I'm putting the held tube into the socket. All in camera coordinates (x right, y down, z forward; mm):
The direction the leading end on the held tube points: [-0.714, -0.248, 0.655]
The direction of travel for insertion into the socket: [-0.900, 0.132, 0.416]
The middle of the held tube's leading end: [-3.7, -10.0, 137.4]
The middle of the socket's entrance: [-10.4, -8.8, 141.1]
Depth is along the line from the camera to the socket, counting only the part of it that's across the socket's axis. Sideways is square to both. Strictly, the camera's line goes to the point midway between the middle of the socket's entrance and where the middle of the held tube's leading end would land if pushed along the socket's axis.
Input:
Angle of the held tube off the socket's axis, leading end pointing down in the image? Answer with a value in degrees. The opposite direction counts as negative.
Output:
-19
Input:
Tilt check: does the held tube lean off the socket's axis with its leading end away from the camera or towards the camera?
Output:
Away
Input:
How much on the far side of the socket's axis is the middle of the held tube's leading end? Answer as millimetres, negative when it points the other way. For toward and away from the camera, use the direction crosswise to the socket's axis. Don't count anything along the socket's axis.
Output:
-1
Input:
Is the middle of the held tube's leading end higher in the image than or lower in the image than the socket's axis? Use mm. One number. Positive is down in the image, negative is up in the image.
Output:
0
